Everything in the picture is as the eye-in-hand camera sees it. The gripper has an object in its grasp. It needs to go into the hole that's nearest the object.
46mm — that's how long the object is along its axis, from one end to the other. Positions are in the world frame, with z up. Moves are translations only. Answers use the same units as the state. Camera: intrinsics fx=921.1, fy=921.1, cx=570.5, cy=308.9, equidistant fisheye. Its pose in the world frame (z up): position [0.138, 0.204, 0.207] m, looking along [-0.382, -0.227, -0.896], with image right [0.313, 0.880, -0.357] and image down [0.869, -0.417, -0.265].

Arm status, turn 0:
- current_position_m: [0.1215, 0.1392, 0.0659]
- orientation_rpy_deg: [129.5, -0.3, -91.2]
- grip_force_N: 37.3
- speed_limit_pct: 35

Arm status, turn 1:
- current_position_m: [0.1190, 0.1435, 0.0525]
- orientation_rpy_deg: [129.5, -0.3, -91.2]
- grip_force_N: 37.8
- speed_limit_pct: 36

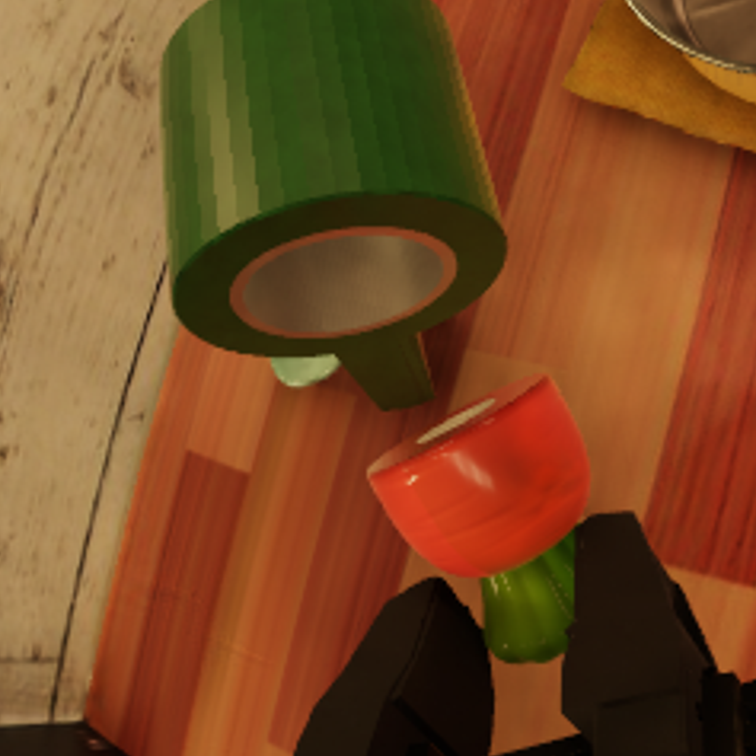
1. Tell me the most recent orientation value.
[129.5, -0.3, -91.2]

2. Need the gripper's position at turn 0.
[0.1215, 0.1392, 0.0659]
